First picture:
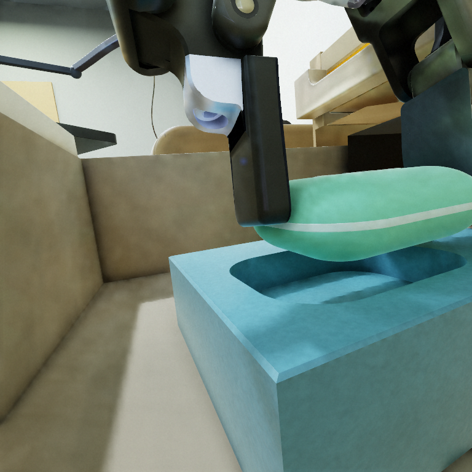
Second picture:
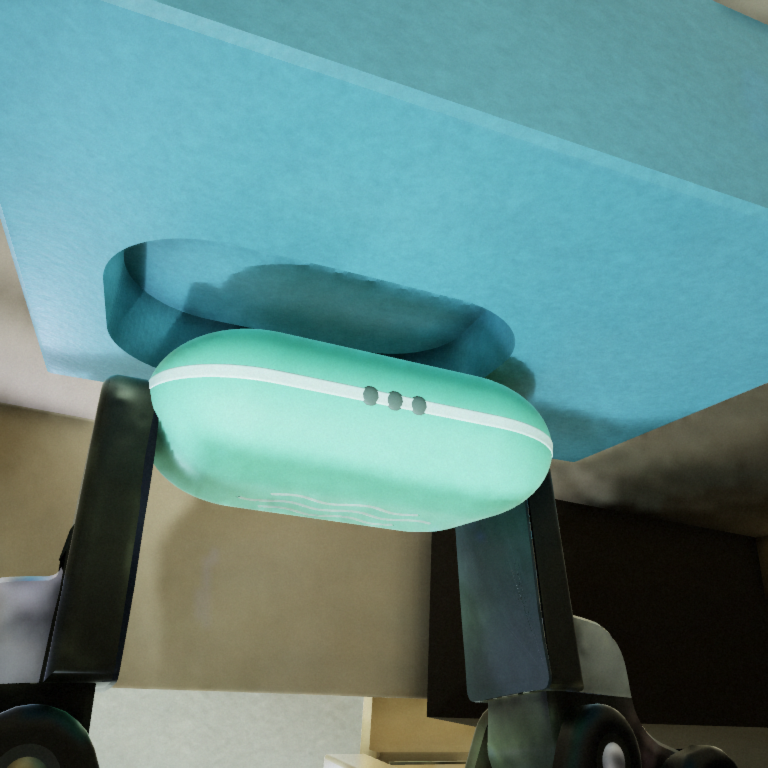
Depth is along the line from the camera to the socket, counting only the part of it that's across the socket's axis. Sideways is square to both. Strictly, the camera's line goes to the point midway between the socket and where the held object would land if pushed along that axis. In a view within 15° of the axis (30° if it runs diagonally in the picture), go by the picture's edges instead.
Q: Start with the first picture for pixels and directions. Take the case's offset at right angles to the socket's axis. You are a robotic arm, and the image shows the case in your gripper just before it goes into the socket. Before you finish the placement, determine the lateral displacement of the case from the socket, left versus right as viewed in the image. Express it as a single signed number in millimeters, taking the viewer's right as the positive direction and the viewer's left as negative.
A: +6.1 mm
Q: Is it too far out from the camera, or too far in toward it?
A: Too far out from the camera, 5.0 mm.
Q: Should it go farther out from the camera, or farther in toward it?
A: Farther in toward the camera, 5.0 mm.
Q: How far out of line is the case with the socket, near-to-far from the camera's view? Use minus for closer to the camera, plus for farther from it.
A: +5.0 mm
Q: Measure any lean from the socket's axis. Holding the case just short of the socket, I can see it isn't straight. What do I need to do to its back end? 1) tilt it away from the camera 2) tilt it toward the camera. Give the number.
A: 1
